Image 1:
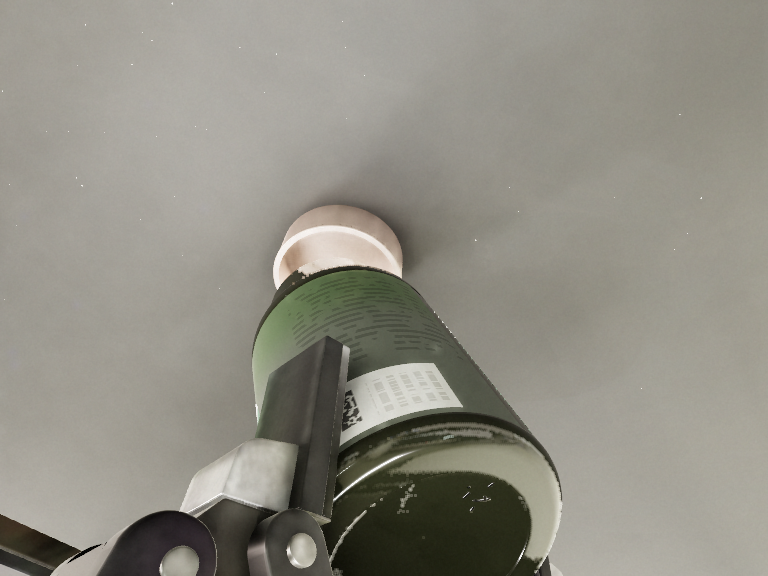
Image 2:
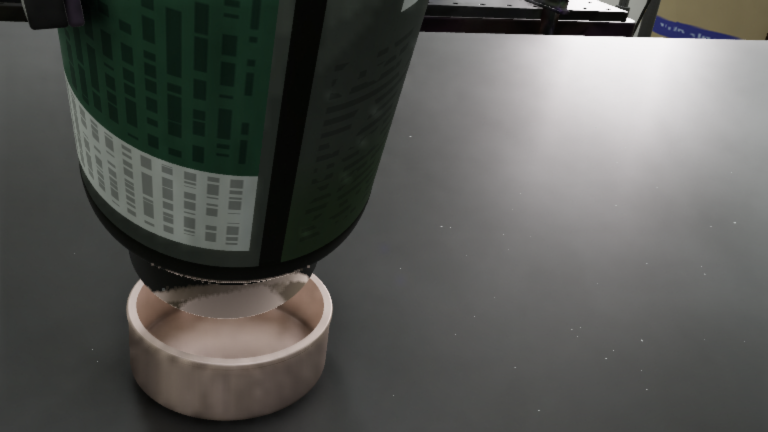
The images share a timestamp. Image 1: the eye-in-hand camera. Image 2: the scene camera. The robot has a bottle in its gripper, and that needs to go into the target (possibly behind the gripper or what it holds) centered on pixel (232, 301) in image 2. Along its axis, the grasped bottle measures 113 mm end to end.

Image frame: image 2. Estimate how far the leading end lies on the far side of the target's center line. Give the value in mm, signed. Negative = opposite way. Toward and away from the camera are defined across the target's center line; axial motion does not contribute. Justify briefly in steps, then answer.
Image 2: leading end at (226, 238), target at (232, 301)
Image 1: leading end at (331, 314), target at (337, 281)
Let g be the gap along the axis, d the offset away from image 2's camera, and s the offset to the right in image 2
s ≈ -1.8 mm
In image 2 it looks 16.0 mm out along the axis: 0.82 g + 0.57 d = 16.0
In image 1 it looks 0.4 mm across the axis (right is positive): -0.74 d - 0.67 s = 0.4
Solving: g = 18.8 mm, d = 1.1 mm
Answer: 1.1

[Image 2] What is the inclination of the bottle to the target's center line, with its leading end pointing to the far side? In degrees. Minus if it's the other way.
23

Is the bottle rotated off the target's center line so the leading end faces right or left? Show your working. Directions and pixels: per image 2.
Leading end at (226, 238)
50 mm back along its center line: (238, 91)
If it were straight, that would be at (229, 45)
The difference has a component of 9.5 px right
At about 4.78 px/mm, that's 9.5 / 4.78 = 2.0 mm
Its back end leans asin(2.0 / 50) = 2° that way, so its leading end points left
Answer: left

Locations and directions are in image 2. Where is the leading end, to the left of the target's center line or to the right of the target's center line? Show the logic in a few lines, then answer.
Leading end at (226, 238), target at (232, 301)
Gap along the axis ≈ 18.7 mm
Pushed straight in, it lands at (225, 299)
Its miss has a component of 6.9 px left
Scale that way ≈ 3.82 px/mm
Offset = 6.9 / 3.82 = 1.8 mm
Answer: left
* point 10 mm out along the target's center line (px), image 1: (334, 296)
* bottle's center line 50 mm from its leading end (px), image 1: (361, 386)
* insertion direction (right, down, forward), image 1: [0.06, -0.62, 0.78]
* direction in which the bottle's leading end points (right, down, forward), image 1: [-0.27, -0.40, 0.88]
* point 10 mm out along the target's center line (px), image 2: (233, 269)
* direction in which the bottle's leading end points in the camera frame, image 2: [-0.21, 0.62, 0.75]
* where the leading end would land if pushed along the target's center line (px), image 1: (337, 285)

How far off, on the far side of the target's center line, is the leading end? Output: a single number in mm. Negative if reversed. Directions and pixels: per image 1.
2.1

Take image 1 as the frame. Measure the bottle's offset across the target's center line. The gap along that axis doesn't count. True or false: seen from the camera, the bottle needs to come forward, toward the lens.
True
